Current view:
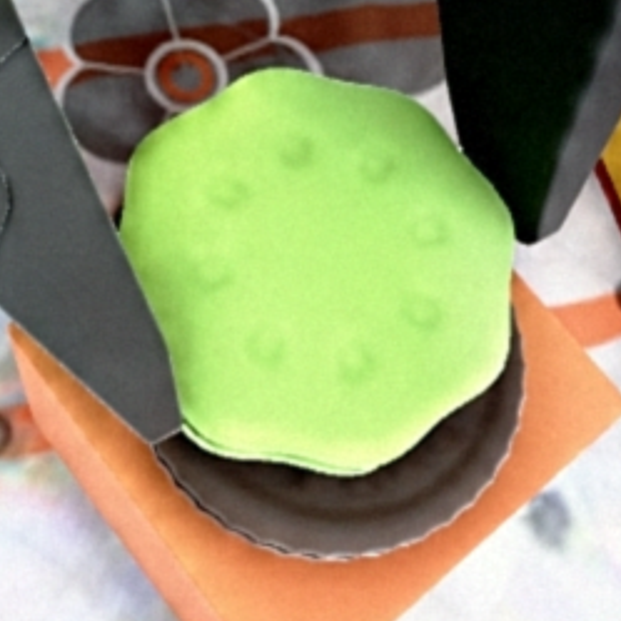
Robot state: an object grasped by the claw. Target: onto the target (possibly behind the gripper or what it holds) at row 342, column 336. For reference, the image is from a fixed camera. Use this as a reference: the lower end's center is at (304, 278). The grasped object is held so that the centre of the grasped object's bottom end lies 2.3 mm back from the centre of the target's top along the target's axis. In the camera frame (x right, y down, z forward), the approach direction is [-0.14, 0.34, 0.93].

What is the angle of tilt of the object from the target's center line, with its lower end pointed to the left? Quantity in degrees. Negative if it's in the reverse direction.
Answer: 1
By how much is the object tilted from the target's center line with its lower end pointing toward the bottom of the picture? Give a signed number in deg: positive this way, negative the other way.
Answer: -1
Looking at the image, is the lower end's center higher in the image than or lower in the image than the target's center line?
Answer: higher
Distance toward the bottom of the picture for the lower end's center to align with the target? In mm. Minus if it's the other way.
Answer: 7.0
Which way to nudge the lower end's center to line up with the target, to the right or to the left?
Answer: right
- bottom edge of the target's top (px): (342, 549)
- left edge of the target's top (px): (134, 334)
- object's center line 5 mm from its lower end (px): (313, 263)
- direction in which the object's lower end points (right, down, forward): [-0.16, 0.32, 0.94]
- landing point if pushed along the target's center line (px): (301, 284)
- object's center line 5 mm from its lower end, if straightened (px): (313, 262)
